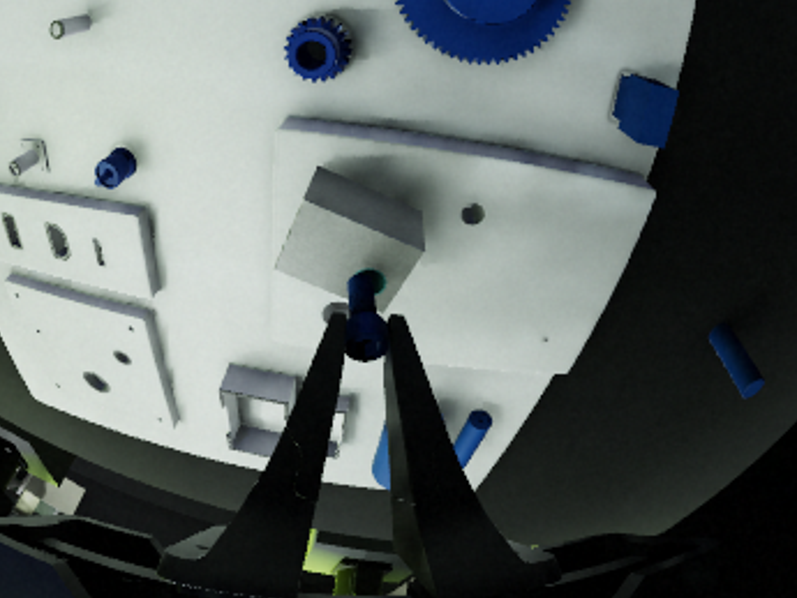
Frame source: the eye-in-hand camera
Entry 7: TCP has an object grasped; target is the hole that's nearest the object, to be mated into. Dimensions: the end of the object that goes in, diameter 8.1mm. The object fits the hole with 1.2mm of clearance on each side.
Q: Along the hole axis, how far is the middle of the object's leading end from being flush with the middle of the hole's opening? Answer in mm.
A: 4.9 mm
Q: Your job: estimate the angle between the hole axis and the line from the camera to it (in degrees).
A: 38
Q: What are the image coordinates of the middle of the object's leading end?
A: (359, 282)
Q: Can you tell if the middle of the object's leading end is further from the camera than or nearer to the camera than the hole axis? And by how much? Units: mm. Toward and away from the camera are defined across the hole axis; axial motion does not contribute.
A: 3.5 mm nearer
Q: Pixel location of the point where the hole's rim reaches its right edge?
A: (384, 284)
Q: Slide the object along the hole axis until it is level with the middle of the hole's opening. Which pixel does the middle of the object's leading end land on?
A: (361, 273)
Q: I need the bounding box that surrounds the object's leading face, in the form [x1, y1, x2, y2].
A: [347, 272, 372, 291]
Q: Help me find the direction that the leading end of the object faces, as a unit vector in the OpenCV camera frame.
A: [-0.02, -0.52, 0.85]
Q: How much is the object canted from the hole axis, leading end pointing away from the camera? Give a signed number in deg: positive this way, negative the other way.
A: -1
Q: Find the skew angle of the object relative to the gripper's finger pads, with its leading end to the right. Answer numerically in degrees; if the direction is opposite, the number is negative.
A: -3
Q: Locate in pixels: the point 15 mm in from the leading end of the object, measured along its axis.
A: (363, 314)
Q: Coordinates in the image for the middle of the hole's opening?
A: (369, 282)
